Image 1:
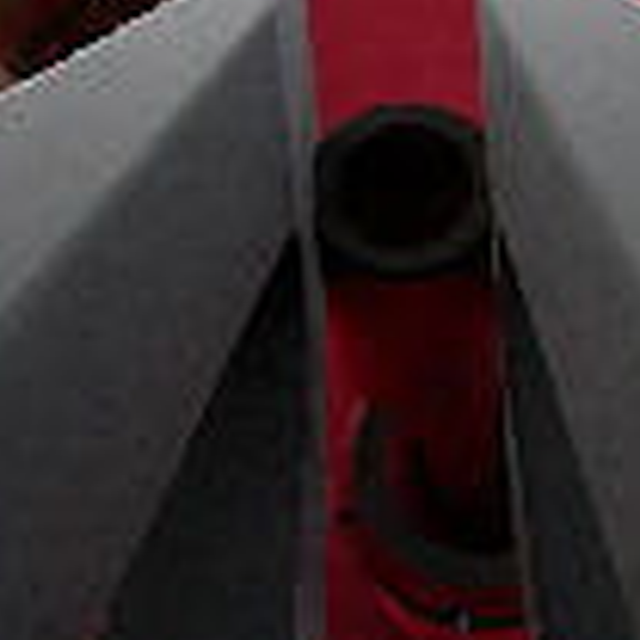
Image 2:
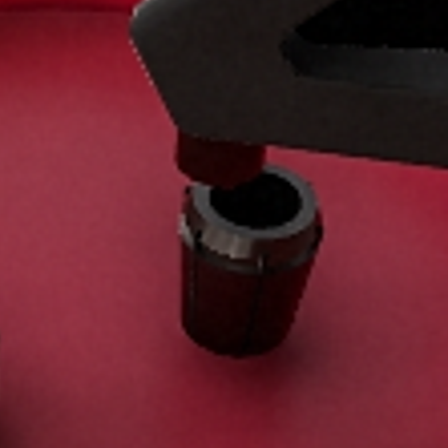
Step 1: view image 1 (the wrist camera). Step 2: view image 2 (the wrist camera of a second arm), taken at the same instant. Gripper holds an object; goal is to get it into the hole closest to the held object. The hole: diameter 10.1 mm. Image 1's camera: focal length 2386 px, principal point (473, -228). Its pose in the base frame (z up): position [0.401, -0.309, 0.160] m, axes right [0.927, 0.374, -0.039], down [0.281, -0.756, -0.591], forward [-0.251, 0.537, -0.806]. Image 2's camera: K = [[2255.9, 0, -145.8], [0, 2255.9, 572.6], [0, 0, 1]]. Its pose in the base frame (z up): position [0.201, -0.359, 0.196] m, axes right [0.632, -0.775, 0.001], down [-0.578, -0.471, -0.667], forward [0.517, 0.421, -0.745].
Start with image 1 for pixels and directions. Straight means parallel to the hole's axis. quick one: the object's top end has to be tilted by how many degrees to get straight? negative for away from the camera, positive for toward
+3°

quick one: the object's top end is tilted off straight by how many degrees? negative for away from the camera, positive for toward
-3°

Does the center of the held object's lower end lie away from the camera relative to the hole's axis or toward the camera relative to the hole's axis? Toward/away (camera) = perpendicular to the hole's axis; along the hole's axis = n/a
away

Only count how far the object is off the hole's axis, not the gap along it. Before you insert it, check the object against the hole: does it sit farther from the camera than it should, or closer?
Farther
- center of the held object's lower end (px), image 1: (421, 334)
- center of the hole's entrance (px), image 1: (482, 456)
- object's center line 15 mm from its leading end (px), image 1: (403, 185)
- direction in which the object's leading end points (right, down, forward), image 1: [0.04, 0.64, 0.77]
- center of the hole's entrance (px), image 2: (255, 199)
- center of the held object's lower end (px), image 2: (219, 161)
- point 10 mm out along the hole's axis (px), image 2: (267, 124)
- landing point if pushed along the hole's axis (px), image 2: (212, 207)
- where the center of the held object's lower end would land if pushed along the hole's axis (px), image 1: (428, 381)

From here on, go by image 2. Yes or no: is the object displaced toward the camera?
Yes

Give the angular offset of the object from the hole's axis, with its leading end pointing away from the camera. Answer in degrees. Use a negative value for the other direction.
0
